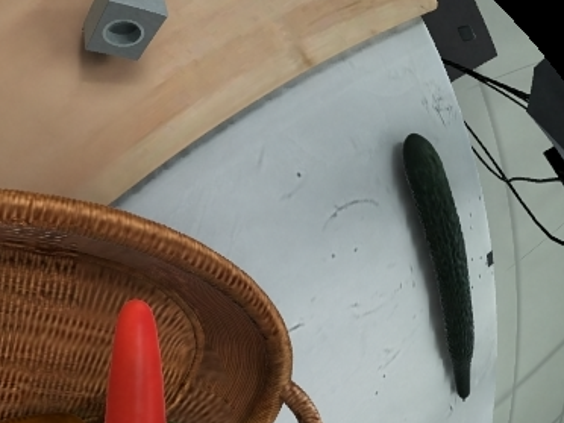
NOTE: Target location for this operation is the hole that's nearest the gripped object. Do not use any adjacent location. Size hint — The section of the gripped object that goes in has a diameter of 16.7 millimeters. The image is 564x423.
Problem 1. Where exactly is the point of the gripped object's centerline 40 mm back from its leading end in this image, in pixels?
(138, 390)

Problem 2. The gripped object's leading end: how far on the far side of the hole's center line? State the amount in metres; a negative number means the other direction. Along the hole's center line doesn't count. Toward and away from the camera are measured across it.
+0.0056

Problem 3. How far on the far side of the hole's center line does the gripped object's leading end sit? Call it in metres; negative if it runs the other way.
+0.0056

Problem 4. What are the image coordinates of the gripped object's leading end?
(135, 299)

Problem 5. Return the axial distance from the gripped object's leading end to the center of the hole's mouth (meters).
0.1603 m

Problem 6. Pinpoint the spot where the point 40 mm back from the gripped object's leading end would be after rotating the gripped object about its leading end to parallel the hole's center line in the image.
(138, 392)

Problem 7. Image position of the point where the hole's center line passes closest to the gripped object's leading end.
(146, 296)

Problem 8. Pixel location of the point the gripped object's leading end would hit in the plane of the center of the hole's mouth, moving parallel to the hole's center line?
(115, 40)

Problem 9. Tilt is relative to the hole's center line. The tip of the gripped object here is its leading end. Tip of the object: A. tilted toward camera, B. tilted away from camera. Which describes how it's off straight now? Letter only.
A

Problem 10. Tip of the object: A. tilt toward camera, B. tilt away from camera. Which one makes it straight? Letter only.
B

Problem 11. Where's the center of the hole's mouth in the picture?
(123, 33)
